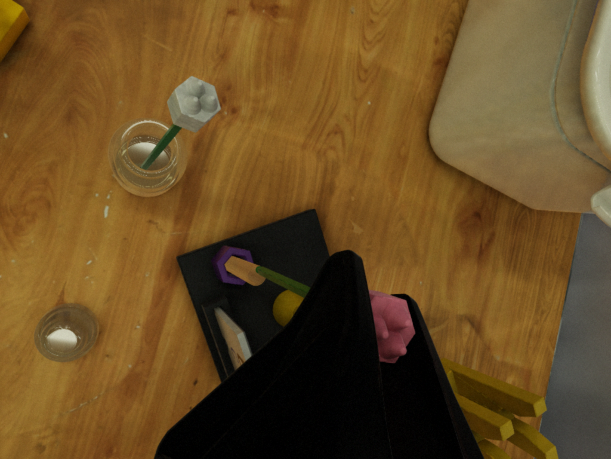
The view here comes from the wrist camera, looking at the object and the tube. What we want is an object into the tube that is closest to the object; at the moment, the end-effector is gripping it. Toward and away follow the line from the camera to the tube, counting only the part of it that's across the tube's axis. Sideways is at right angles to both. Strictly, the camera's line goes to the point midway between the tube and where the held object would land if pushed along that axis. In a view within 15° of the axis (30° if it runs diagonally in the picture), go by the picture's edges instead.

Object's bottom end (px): (258, 269)
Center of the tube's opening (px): (256, 275)
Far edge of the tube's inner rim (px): (263, 278)
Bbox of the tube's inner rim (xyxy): [247, 266, 264, 284]
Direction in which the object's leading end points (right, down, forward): [-0.37, -0.04, 0.93]
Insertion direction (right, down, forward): [-0.38, -0.02, 0.92]
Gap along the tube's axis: 0.4 cm
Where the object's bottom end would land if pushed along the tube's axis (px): (256, 268)
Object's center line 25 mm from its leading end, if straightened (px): (270, 274)

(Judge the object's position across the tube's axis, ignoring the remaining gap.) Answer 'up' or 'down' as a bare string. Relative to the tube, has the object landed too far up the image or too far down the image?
up

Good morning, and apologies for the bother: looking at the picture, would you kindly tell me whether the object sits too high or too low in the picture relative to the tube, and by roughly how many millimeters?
Too high, by 4 mm

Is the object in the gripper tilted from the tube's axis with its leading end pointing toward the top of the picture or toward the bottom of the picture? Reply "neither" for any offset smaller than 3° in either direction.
neither
